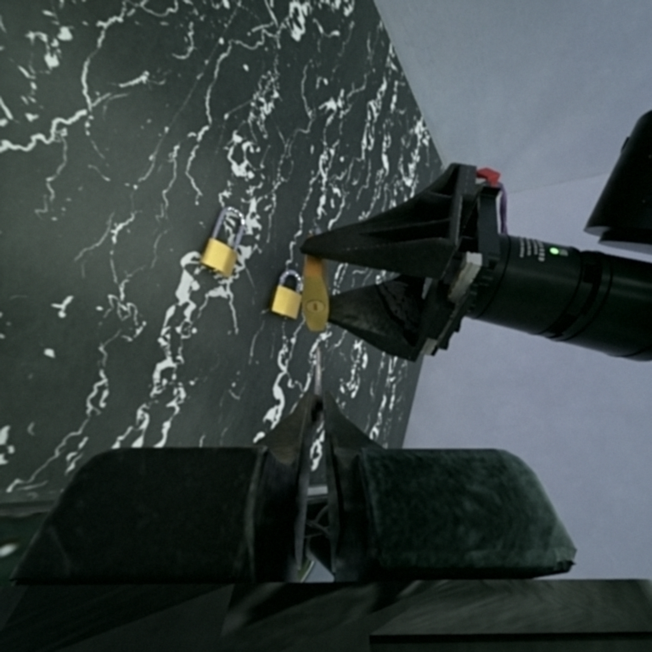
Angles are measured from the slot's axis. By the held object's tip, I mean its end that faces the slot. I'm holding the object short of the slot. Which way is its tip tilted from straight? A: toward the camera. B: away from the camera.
A

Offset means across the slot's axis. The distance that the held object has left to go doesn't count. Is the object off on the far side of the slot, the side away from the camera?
Yes

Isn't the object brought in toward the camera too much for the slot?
No

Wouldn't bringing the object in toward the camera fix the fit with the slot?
Yes

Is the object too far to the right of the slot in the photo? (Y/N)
Y

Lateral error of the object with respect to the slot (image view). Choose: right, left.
Right

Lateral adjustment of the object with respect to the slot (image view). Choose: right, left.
Left
